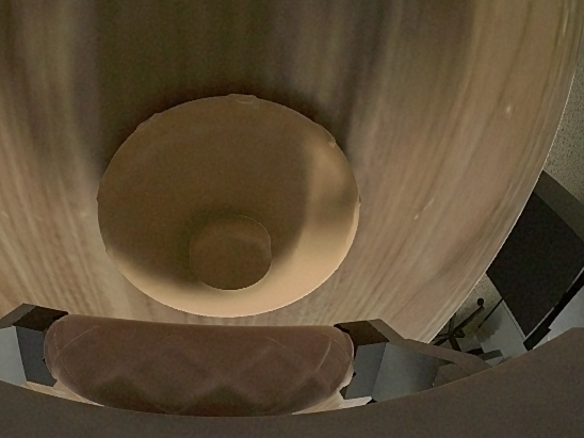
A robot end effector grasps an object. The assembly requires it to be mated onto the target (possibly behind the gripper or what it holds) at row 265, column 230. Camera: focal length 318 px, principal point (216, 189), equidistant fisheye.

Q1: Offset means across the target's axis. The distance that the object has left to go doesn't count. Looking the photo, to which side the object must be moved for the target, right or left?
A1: Right
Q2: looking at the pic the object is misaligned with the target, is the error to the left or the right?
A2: to the left
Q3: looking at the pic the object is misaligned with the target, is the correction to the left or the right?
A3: to the right
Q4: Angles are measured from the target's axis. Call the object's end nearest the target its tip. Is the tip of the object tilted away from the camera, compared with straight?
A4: No
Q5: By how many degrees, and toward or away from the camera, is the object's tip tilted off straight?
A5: 32 degrees, toward the camera.
